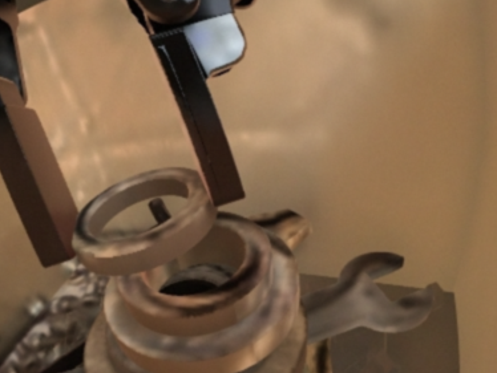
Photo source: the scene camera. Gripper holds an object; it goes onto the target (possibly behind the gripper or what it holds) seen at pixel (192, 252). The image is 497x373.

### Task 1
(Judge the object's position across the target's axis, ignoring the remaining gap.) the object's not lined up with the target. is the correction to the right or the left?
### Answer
to the right
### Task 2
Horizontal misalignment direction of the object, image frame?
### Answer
left
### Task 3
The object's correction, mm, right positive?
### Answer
8 mm
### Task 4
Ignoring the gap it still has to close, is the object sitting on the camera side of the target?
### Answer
No
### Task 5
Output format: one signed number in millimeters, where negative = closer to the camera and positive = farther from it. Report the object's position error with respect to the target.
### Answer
13
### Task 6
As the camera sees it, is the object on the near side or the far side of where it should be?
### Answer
the far side
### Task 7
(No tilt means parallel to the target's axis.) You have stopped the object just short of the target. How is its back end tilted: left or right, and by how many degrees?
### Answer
Left, 4°
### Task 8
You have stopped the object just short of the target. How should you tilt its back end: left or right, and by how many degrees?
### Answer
Right, 4°
